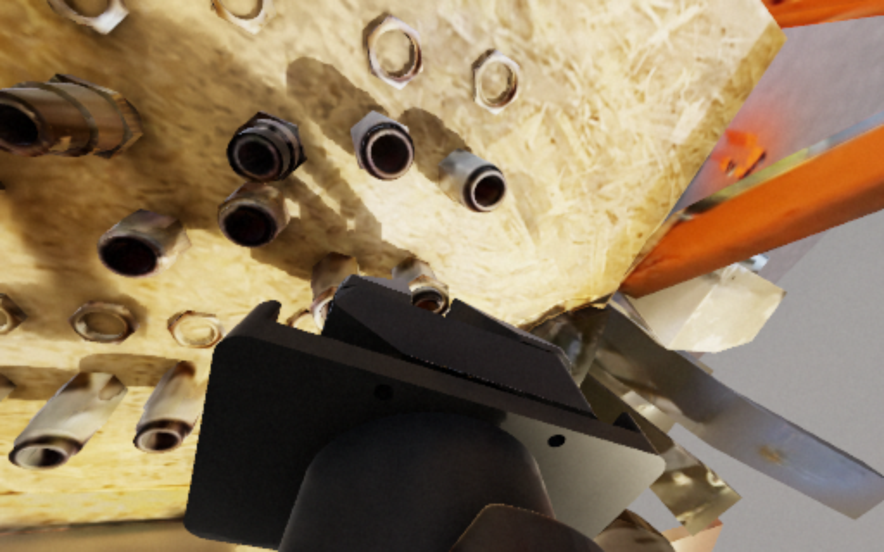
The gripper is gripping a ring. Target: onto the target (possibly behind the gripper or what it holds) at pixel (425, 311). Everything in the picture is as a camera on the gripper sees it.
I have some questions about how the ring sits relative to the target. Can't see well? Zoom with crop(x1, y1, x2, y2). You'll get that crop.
crop(310, 190, 490, 370)
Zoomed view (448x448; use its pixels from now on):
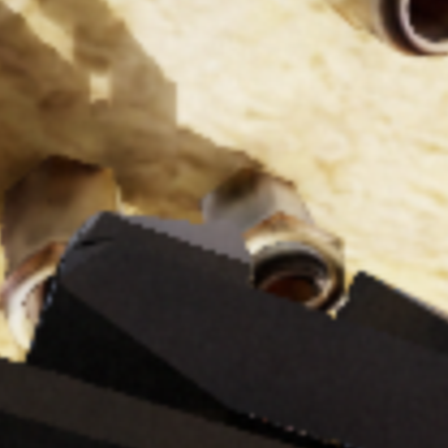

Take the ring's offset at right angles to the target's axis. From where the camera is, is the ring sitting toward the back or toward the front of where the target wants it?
front

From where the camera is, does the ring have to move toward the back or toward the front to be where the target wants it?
back

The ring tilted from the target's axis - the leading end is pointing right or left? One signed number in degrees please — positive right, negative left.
14

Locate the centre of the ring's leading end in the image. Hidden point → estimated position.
x=286, y=270

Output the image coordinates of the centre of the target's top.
x=286, y=305

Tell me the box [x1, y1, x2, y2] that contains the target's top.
[241, 266, 331, 342]

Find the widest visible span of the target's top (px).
93

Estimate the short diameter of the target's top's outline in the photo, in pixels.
72

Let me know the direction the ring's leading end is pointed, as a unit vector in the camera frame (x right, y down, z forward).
[-0.01, -0.47, 0.88]

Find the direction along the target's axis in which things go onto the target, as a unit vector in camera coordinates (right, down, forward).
[-0.28, -0.48, 0.83]

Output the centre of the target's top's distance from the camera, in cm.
17.7 cm

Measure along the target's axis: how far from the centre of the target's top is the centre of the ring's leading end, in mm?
3.8 mm

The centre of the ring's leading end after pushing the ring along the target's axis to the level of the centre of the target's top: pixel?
x=282, y=260
